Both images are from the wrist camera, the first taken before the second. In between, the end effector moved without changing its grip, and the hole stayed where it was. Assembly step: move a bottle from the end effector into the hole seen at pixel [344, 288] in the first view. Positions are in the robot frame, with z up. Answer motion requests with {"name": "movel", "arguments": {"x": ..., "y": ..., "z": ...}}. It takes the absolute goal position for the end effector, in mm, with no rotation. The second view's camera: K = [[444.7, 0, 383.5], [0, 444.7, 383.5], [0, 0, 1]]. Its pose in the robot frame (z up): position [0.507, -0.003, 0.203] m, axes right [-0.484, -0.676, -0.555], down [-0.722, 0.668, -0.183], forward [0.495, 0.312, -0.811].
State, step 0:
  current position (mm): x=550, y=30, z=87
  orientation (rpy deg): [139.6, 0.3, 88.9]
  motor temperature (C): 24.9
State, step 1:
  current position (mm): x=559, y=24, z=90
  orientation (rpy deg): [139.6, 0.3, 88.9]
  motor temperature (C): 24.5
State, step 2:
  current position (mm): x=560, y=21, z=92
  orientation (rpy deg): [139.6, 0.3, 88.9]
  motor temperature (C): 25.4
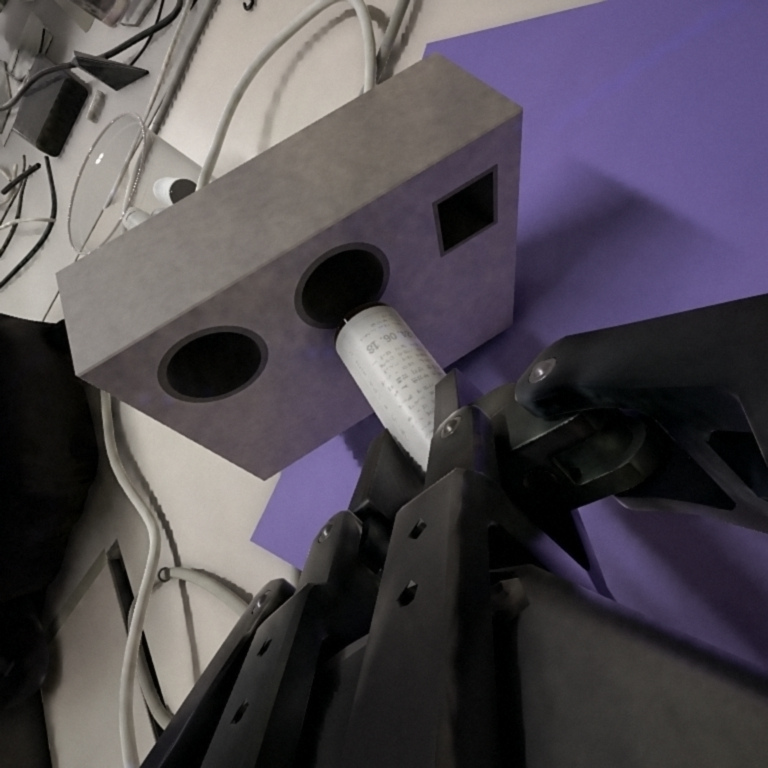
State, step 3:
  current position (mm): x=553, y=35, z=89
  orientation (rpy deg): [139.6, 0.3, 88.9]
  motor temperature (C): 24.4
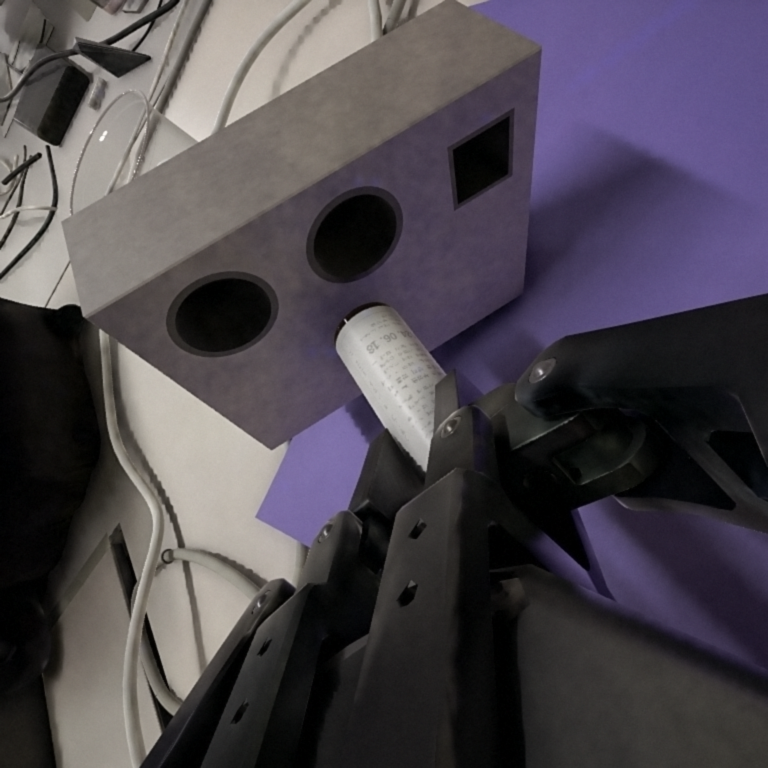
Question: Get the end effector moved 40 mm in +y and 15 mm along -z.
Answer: {"name": "movel", "arguments": {"x": 553, "y": 75, "z": 74}}

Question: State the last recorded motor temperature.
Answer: 24.4 C

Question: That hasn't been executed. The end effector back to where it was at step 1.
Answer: {"name": "movel", "arguments": {"x": 559, "y": 24, "z": 90}}
